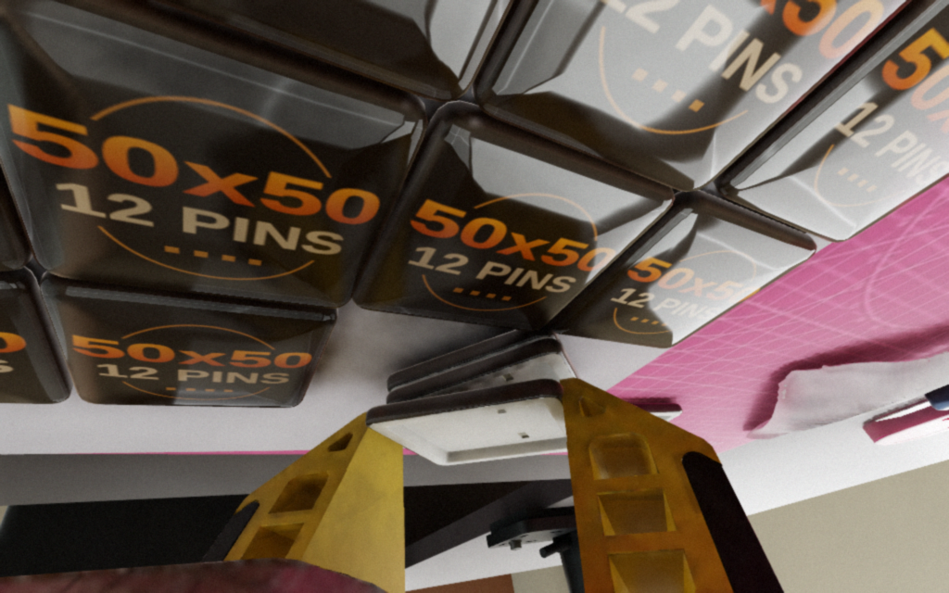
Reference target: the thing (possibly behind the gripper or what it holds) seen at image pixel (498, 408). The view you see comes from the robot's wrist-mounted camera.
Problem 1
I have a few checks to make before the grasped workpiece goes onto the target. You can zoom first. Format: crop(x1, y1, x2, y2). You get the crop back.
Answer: crop(230, 83, 740, 593)
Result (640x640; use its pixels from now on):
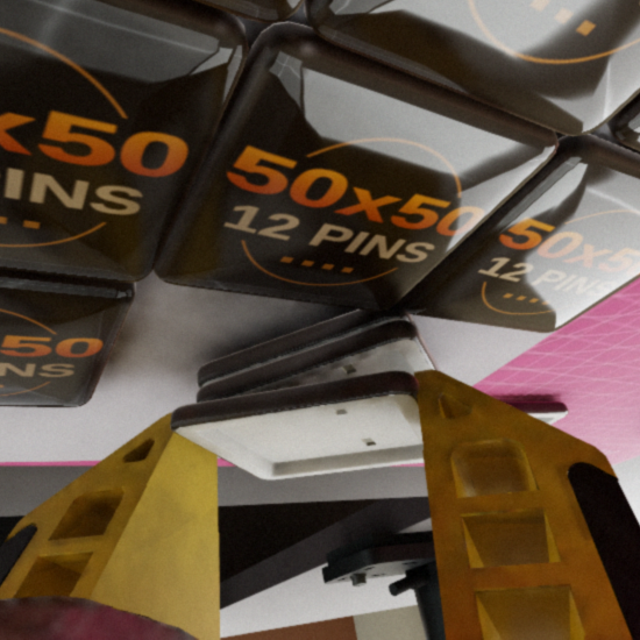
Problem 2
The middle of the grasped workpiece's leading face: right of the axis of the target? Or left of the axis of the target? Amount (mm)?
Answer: 4 mm left
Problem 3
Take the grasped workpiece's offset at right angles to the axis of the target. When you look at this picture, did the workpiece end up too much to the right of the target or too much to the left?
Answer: left
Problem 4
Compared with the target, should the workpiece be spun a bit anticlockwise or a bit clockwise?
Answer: anticlockwise
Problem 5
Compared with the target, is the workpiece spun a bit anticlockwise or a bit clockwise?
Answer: clockwise
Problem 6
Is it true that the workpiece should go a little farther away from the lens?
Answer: Yes
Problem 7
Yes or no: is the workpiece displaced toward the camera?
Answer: Yes
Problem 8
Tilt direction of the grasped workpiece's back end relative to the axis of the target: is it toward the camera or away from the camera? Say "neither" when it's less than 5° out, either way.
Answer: neither
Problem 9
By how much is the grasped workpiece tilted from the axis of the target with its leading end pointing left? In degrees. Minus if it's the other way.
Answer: -8
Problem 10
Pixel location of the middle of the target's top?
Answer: (337, 407)
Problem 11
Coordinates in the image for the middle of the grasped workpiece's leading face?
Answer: (321, 417)
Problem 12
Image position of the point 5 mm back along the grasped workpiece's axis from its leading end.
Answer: (322, 439)
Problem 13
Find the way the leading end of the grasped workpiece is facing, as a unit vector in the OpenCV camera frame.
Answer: [-0.03, -0.84, 0.55]
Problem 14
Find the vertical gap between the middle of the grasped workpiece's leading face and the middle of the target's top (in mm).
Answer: 4
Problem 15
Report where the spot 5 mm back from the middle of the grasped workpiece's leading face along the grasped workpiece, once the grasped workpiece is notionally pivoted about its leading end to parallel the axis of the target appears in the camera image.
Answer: (325, 439)
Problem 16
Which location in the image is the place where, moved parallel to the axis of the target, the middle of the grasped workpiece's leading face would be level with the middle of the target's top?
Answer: (318, 402)
